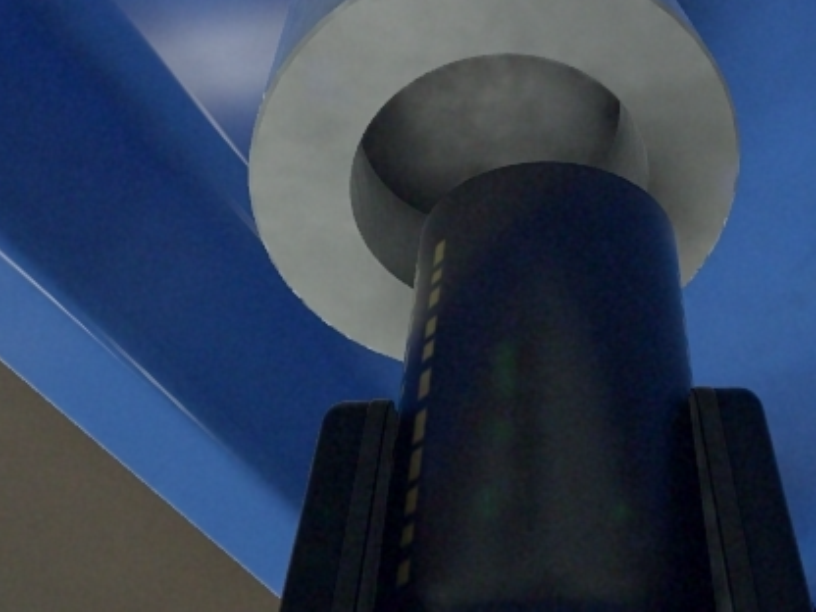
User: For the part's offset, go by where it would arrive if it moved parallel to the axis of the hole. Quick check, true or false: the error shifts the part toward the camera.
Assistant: False
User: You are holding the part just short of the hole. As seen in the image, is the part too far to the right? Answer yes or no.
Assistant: Yes
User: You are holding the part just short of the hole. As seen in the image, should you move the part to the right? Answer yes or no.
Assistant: No
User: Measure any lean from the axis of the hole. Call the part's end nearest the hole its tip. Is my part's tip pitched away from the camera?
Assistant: No.
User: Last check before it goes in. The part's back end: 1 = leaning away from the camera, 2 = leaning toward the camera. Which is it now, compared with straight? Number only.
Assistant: 1
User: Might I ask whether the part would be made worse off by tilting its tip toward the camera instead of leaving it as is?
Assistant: Yes
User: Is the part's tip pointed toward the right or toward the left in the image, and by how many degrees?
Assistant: Toward the right, 9°
